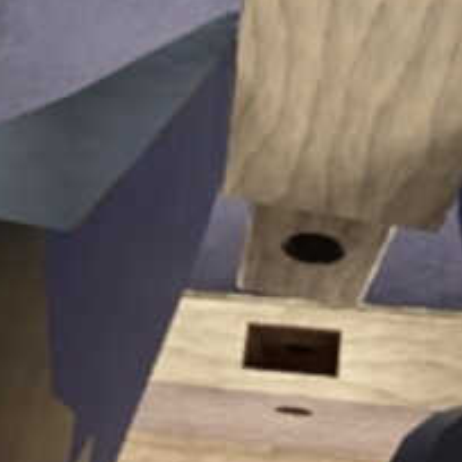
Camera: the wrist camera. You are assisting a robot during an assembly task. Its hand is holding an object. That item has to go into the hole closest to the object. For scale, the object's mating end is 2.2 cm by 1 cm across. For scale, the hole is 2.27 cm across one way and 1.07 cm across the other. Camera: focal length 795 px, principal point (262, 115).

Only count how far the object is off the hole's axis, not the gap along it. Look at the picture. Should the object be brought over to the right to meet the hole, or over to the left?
left
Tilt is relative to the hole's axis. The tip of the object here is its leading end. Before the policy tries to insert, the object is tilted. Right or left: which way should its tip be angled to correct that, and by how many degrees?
Right, 14 degrees
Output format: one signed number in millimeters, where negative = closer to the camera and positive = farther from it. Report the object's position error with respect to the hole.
-8
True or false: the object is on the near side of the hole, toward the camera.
True
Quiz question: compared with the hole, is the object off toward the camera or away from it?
Toward it
